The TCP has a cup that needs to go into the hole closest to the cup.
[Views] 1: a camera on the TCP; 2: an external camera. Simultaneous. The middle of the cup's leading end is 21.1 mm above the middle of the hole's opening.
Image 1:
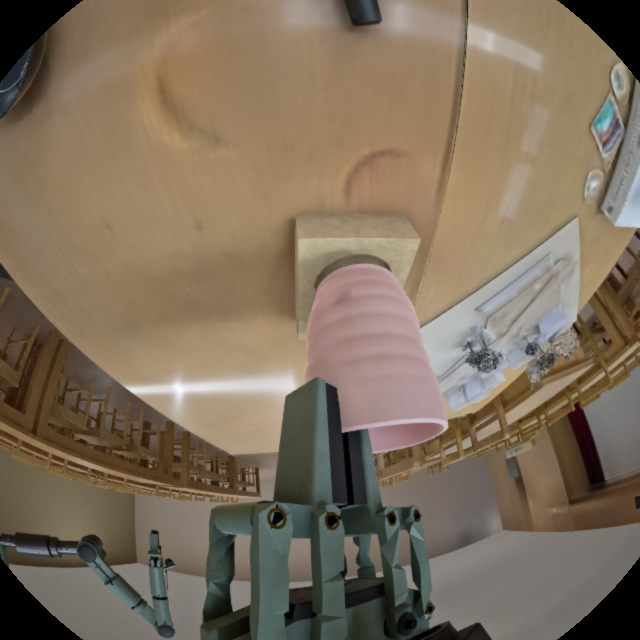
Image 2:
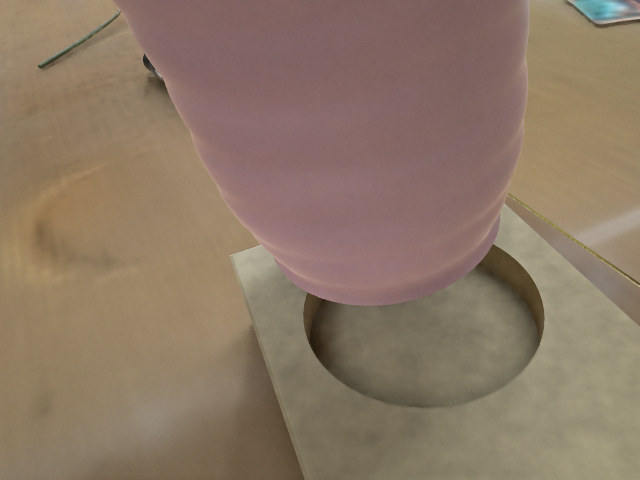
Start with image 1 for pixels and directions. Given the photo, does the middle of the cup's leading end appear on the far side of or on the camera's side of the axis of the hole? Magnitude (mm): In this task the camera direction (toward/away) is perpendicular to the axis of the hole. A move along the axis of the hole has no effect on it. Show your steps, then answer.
Image 1: leading end at (357,294), hole at (354,285)
Image 2: leading end at (381,220), hole at (418,302)
Let g be the gap along the axis, d the offset away from image 1's camera, and s the offset to the right in image 1
s ≈ 1.0 mm
In image 1 it looks 6.3 mm out along the axis: 0.73 g + 0.68 d = 6.3
In image 2 it looks 21.6 mm out along the axis: 0.66 g - 0.52 d + 0.54 s = 21.6
Solving: g = 21.2 mm, d = -13.5 mm
So: 13.5 mm to the camera's side
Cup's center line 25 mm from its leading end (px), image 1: (363,322)
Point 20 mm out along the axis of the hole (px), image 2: (416,249)
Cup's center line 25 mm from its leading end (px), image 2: (367,142)
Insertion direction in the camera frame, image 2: [0.14, 0.75, 0.65]
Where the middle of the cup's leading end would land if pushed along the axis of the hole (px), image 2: (385,276)
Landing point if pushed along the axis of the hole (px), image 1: (351,273)
